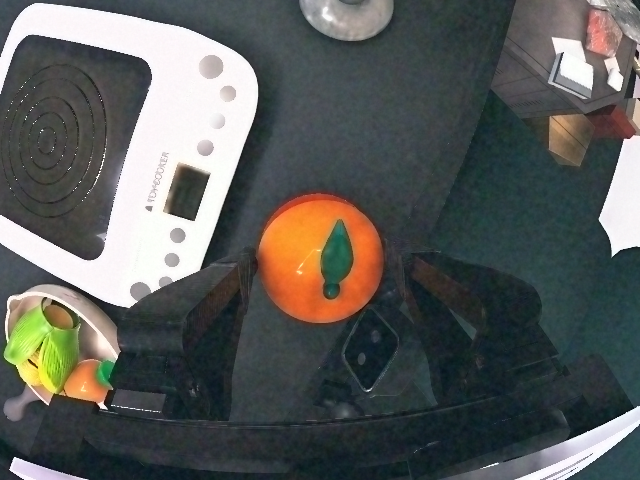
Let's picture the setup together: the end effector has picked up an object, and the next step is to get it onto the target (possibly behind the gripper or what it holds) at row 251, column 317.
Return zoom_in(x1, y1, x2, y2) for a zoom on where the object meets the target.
zoom_in(210, 170, 410, 370)
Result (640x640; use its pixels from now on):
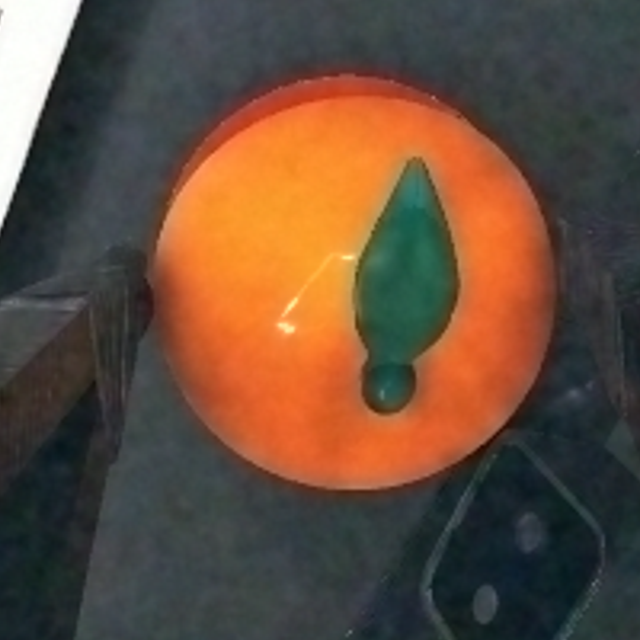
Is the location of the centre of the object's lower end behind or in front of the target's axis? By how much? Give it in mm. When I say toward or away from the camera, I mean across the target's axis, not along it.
In front, 0.4 mm
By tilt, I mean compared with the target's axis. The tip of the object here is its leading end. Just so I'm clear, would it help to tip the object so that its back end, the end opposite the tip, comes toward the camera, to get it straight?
Yes
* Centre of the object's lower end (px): (353,285)
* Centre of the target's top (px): (345,260)
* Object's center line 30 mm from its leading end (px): (381,399)
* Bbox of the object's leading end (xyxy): [153, 94, 545, 444]
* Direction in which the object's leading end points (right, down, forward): [-0.11, -0.43, 0.90]
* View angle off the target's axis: 17°
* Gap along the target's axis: 14.4 mm
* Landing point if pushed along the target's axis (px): (345,257)
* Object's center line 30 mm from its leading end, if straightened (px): (377,360)
